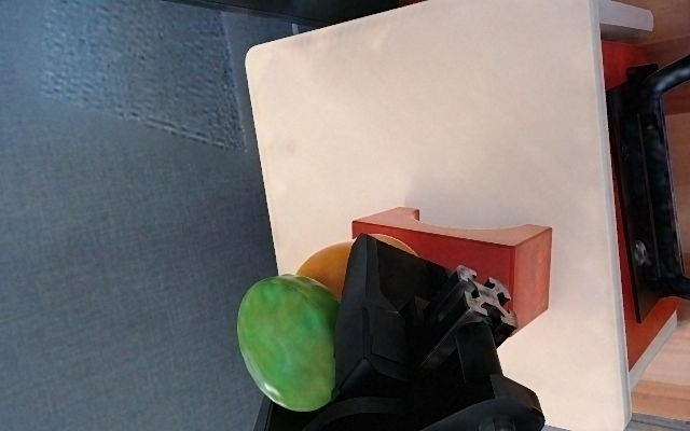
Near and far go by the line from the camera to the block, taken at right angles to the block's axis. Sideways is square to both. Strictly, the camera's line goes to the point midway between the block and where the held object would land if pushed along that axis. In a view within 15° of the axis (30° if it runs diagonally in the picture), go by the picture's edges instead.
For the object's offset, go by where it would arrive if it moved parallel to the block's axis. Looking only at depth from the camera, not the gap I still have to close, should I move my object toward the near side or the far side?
Toward the far side.
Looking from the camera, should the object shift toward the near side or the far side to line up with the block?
Far side
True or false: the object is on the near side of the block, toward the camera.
True
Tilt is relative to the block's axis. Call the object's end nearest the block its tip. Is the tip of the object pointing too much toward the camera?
No
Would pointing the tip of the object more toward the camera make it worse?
No
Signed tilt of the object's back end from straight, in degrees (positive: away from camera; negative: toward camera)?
-4°
